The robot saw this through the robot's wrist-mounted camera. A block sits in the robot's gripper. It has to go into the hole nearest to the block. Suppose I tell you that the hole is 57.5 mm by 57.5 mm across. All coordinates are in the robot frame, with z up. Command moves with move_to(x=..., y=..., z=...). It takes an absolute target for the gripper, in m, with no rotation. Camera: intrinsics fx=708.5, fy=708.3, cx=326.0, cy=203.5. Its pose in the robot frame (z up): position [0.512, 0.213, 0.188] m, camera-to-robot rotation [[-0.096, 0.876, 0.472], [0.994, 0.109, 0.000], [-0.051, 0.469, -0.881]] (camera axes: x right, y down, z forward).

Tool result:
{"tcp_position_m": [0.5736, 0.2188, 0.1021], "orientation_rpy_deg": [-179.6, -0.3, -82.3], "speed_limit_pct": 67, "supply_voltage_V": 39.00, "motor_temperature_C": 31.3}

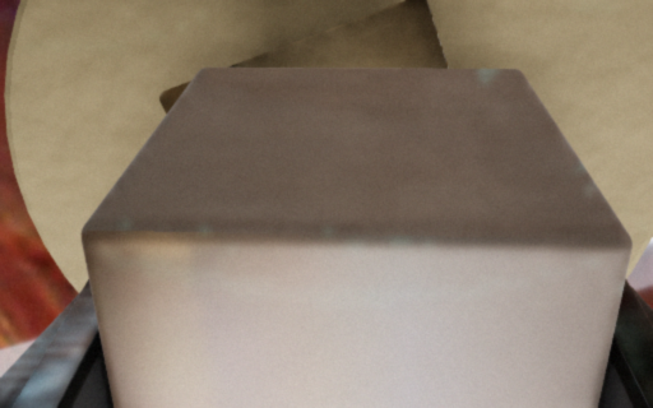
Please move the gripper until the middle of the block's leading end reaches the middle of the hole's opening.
move_to(x=0.5742, y=0.2141, z=0.0844)
